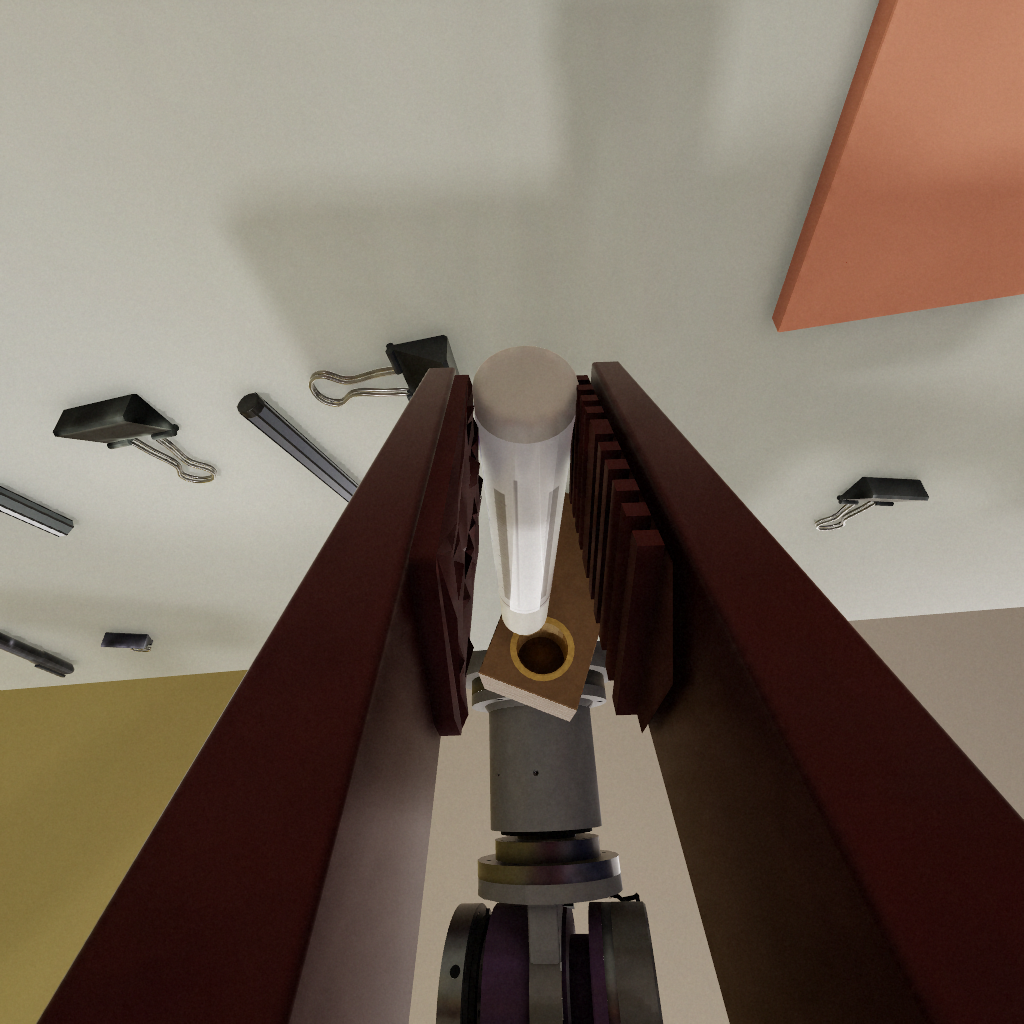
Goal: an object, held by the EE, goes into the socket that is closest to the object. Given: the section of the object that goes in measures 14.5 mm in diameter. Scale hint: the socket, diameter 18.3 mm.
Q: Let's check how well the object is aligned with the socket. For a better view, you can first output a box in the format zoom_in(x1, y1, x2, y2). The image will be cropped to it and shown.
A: zoom_in(460, 540, 630, 710)
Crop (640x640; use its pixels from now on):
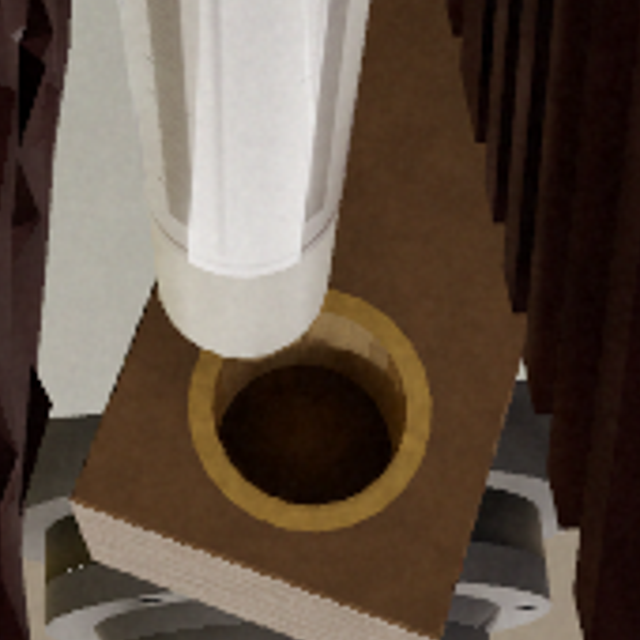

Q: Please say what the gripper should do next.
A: Shift the object 6.2 mm right and 5.5 mm toward the bottom of the picture. Then slide it straight in.
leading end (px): [242, 275]
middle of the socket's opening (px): [309, 405]
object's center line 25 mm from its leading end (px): [242, 174]
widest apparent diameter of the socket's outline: 198 px
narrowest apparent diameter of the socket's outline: 192 px
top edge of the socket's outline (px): [306, 309]
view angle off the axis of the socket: 14°
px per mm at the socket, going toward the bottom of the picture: 10.7
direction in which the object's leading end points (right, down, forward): [0.02, 0.47, 0.88]
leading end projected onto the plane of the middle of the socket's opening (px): [242, 348]
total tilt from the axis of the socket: 1°
